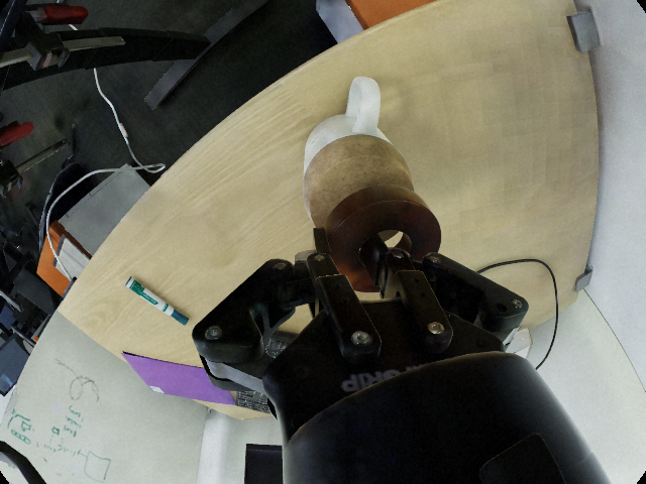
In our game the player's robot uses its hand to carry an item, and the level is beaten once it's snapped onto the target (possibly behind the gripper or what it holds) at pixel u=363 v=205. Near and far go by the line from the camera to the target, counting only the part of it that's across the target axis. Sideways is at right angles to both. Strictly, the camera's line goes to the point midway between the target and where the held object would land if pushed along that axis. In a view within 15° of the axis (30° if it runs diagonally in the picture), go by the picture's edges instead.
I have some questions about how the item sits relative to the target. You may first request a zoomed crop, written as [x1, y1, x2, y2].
[280, 110, 470, 300]
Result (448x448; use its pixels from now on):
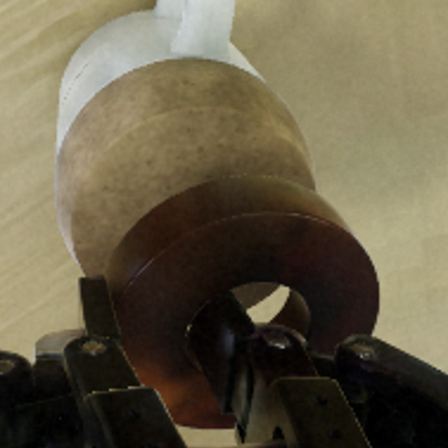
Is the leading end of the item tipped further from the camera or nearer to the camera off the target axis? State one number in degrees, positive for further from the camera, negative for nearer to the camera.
-3
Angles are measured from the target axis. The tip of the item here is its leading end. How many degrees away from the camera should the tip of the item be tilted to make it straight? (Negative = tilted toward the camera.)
3°
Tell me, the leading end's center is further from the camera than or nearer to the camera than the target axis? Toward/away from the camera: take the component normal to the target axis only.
further
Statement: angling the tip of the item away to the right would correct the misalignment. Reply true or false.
true
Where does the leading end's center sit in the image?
(232,292)
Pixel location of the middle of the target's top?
(196,225)
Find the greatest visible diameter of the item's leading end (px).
264 px
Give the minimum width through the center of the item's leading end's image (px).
203 px
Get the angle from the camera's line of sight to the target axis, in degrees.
31°
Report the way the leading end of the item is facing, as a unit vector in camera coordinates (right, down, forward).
[-0.09, -0.63, 0.77]
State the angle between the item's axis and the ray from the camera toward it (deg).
41°
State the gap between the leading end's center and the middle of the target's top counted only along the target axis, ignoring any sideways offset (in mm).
19.6 mm
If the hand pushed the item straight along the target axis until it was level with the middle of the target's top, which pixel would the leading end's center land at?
(219,255)
